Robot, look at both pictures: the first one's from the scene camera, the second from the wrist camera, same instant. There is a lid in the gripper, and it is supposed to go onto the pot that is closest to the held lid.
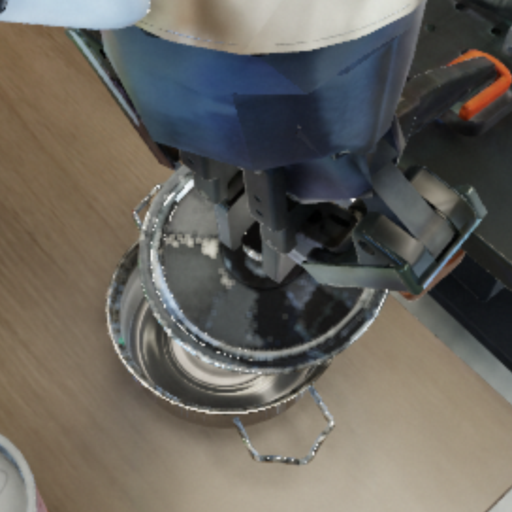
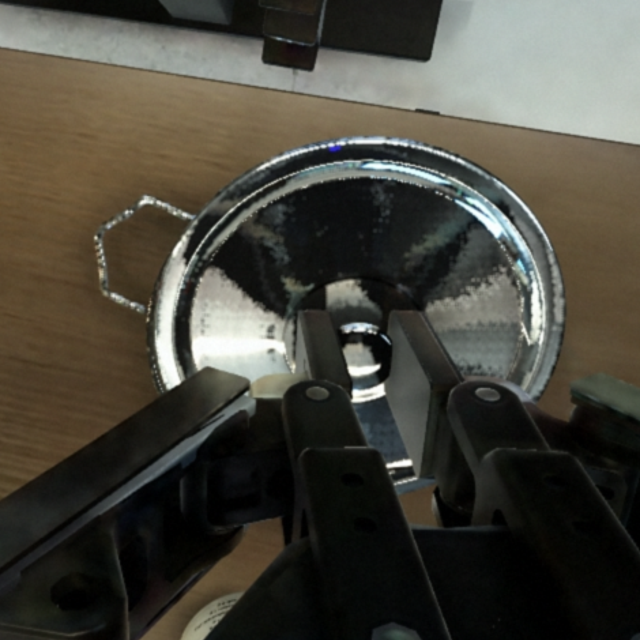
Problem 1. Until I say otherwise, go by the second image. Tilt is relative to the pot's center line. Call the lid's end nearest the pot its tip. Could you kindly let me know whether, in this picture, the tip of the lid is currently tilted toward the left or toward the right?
The tip is tilted toward the left.
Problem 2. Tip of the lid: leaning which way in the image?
Left
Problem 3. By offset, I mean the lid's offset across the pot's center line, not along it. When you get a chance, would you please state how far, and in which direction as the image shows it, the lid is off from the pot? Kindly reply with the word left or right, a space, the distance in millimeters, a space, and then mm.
right 9.5 mm
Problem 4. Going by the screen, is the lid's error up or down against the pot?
The error is up on the screen.
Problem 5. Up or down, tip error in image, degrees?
Up 13.4°
